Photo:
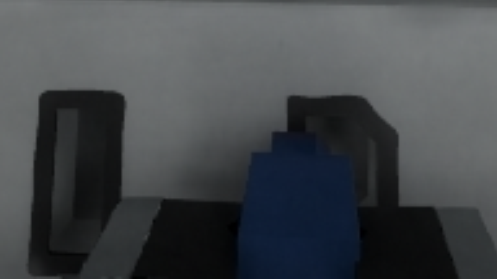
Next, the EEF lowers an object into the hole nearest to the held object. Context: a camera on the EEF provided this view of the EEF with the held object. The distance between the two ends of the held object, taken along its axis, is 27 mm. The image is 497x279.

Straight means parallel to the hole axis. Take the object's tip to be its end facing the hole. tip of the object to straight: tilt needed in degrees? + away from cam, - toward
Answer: +7°

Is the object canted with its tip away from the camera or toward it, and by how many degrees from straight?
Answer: Tip toward the camera, 7°

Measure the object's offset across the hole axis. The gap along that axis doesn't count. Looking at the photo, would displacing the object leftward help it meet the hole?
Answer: No

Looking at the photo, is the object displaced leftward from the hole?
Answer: Yes
